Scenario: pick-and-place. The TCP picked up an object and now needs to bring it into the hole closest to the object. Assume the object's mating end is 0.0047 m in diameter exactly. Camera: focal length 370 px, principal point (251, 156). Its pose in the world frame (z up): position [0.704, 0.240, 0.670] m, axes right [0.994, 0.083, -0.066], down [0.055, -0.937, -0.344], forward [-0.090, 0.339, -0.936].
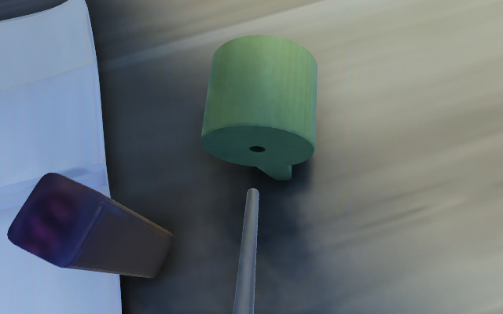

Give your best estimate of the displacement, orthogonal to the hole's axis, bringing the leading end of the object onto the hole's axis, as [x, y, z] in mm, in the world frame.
[-0.5, 0.0, -9.2]
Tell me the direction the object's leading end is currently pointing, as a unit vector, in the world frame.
[-0.02, 0.98, -0.18]
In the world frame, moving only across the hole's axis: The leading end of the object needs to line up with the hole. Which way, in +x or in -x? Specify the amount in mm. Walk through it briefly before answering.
Move right ≈ 0.3 mm, along [1.00, 0.00, -0.08]
Move away from the camera ≈ 9.3 mm, along [-0.08, 0.00, -1.00]
x: 0.3 × 1.0 + 9.3 × -0.08 = -0.4 mm
Final answer: -x, 0.4 mm
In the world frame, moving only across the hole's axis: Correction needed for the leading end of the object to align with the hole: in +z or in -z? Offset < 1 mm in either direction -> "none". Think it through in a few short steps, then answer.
Move right ≈ 0.3 mm, along [1.00, 0.00, -0.08]
Move away from the camera ≈ 9.3 mm, along [-0.08, 0.00, -1.00]
z: 0.3 × -0.08 + 9.3 × -1.0 = -9.3 mm
Final answer: -z
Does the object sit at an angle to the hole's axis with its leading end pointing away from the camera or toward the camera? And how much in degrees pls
Away, 10°
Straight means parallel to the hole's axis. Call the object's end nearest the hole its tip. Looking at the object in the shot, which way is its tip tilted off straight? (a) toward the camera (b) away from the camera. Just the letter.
b
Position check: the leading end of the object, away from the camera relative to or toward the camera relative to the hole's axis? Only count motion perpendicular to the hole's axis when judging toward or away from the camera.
Toward
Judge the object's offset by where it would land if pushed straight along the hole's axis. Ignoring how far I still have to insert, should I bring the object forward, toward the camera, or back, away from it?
I should bring it back.
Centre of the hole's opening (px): (257, 149)
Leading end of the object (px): (253, 189)
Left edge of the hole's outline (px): (249, 148)
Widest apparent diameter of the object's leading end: 12 px
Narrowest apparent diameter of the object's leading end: 5 px
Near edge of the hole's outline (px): (257, 146)
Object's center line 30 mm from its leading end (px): (246, 280)
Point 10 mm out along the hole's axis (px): (255, 174)
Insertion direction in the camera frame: [0.08, -0.94, 0.34]
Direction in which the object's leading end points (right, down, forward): [0.07, -0.86, 0.50]
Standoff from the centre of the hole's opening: 18.0 mm
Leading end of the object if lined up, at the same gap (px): (253, 195)
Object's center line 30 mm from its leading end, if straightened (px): (245, 282)
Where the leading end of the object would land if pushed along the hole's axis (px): (257, 139)
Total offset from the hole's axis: 9.3 mm
